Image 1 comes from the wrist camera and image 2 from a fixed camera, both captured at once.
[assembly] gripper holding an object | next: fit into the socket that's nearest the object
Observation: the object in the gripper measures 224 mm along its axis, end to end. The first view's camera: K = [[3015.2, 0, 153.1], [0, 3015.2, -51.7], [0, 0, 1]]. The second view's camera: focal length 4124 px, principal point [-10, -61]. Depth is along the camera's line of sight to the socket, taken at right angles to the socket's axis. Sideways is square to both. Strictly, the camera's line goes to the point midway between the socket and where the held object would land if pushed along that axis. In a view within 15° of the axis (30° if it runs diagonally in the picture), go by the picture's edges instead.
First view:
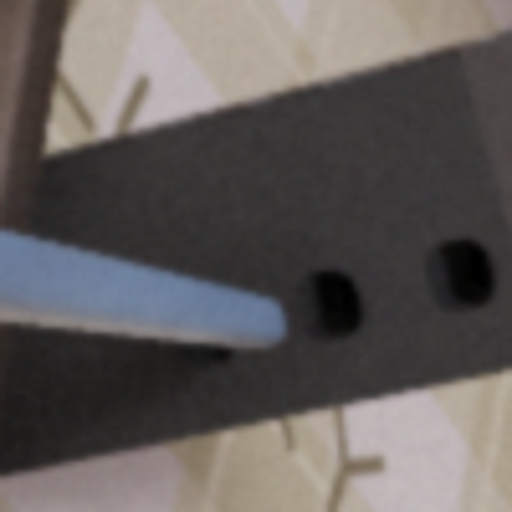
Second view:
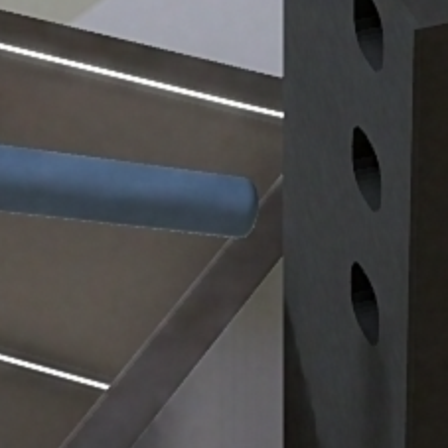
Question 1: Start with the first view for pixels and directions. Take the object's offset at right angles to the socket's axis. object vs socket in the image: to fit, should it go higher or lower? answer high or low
low

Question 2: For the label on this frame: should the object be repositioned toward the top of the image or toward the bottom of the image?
Bottom

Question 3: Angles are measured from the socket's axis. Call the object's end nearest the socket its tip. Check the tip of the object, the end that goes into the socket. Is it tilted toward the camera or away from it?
Away from it

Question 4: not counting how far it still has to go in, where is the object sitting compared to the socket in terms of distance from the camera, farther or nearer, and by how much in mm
farther, 2.2 mm

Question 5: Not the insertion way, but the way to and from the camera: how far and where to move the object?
2.2 mm closer to the camera

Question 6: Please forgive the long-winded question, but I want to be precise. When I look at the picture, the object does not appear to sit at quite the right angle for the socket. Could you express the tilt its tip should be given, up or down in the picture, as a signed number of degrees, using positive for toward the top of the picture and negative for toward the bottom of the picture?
+8.6°

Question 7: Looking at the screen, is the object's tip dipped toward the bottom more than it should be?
Yes

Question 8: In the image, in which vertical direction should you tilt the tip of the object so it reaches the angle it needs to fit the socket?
Up
